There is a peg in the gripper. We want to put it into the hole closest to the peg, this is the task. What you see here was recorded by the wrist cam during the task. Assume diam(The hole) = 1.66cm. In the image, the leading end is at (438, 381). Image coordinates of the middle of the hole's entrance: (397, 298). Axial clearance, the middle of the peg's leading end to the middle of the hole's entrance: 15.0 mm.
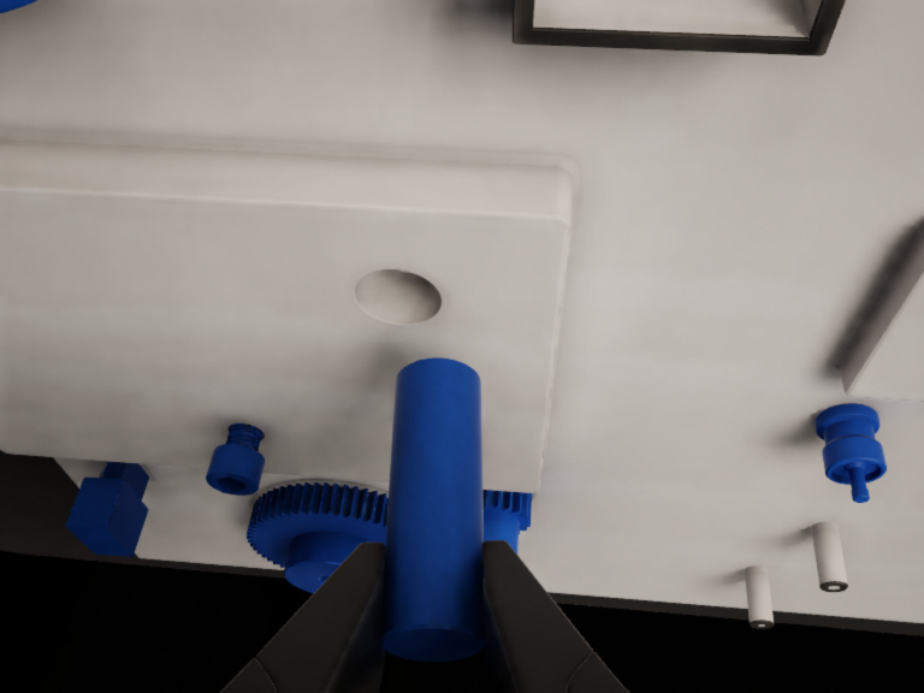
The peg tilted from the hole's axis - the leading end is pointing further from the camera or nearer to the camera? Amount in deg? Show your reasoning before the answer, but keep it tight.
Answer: If it were straight, the peg would be seen about 57° from end-on
It's seen about 55° from end-on
Its rear end leans 57 - 55 = 2° nearer to the camera, so its leading end points further from the camera
Final answer: further, 2°

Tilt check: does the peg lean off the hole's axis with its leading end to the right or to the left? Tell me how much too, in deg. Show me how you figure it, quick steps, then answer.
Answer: Leading end at (438, 381)
30 mm back along its center line: (435, 528)
If it were straight, that would be at (419, 530)
The difference has a component of 15.2 px to the right
At about 5.96 px/mm, that's 15.2 / 5.96 = 2.6 mm
Its rear end leans asin(2.6 / 30) = 5° that way, so its leading end points to the left
Final answer: left, 5°

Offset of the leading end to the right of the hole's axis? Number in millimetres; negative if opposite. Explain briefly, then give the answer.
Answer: Leading end at (438, 381), hole at (397, 298)
Gap along the axis ≈ 15.0 mm
Pushed straight in, it lands at (446, 318)
Its miss has a component of 51.2 px to the right
Scale that way ≈ 5.1 px/mm
Offset = 51.2 / 5.1 = 10.0 mm
Final answer: 10.0

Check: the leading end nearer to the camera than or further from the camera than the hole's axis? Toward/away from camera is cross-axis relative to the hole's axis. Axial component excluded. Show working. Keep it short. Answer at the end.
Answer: Leading end at (438, 381), hole at (397, 298)
Gap along the axis ≈ 15.0 mm
Pushed straight in, it lands at (446, 318)
Its miss has a component of 12.6 px further from the camera
Scale that way ≈ 3.09 px/mm
Offset = 12.6 / 3.09 = 4.1 mm
Final answer: further

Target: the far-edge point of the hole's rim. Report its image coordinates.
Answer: (394, 324)

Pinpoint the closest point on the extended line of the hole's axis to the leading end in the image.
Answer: (386, 361)

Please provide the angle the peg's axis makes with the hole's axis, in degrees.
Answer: 6°
